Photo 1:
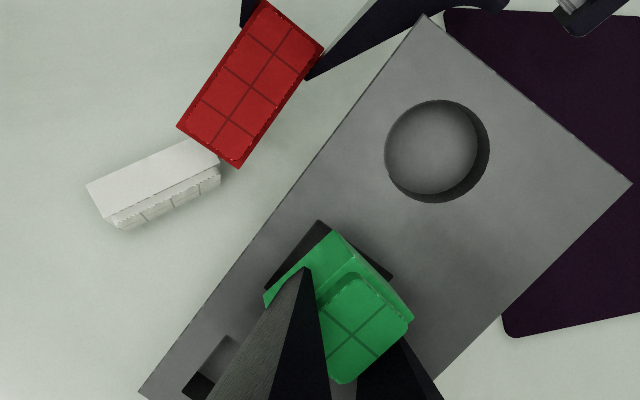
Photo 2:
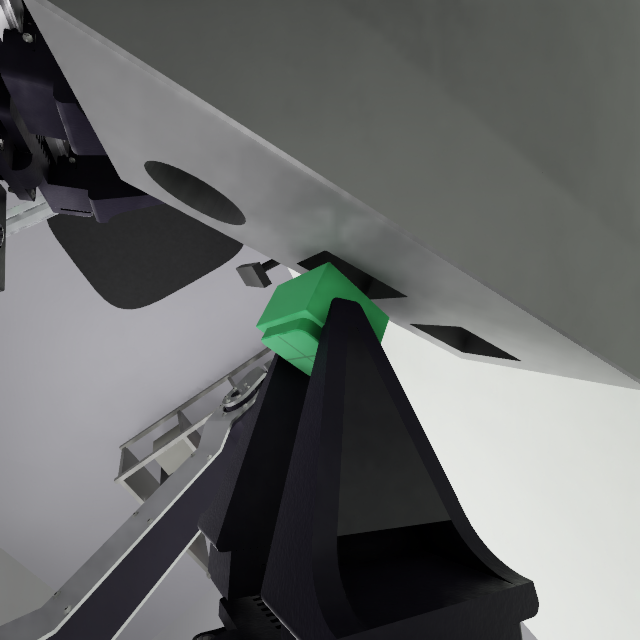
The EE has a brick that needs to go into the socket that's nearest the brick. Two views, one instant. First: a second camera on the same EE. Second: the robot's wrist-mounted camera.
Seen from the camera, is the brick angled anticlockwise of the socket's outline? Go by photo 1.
No

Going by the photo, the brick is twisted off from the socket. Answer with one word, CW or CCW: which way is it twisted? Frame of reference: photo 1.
CW

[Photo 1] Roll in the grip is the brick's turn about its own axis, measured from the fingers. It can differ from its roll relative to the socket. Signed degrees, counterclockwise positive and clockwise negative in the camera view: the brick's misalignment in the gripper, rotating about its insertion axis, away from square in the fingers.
-10°

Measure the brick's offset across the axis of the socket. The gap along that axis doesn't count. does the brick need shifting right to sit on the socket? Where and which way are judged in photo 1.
no

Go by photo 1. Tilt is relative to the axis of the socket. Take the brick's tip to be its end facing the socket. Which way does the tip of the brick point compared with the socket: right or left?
Left

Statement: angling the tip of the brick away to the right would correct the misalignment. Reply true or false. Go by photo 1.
true

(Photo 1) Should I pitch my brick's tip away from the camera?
Yes.

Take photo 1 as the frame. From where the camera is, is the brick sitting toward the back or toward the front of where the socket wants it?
front
